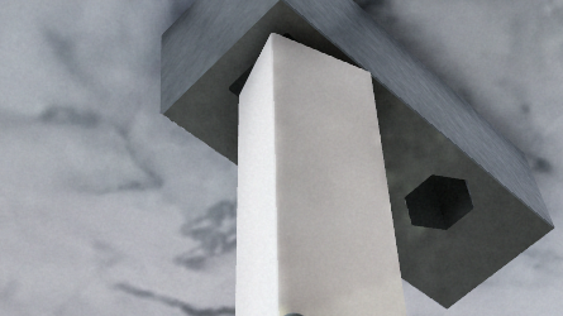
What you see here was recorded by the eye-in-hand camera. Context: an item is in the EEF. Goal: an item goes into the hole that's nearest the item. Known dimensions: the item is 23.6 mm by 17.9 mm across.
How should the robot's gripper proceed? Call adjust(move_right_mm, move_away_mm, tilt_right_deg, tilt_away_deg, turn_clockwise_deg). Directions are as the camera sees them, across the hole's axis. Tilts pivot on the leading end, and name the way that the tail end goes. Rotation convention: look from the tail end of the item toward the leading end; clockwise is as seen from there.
adjust(-1.8, 3.7, 3, 0, 19)
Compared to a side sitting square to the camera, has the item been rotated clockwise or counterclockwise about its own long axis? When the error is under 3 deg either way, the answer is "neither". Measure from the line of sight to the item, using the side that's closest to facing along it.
clockwise
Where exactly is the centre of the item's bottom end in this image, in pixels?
(304, 84)
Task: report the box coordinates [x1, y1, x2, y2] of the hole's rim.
[226, 31, 366, 148]
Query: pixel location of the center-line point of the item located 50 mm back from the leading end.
(315, 235)
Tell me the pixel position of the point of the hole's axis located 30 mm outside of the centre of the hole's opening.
(310, 175)
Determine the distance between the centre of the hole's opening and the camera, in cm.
23.2 cm
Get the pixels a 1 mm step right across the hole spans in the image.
4.5
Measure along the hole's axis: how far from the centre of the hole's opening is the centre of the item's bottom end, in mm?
2.5 mm
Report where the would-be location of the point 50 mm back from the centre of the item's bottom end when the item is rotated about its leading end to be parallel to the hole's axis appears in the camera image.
(329, 233)
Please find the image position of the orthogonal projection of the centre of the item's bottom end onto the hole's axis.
(298, 99)
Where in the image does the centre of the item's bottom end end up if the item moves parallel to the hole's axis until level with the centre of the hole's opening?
(303, 77)
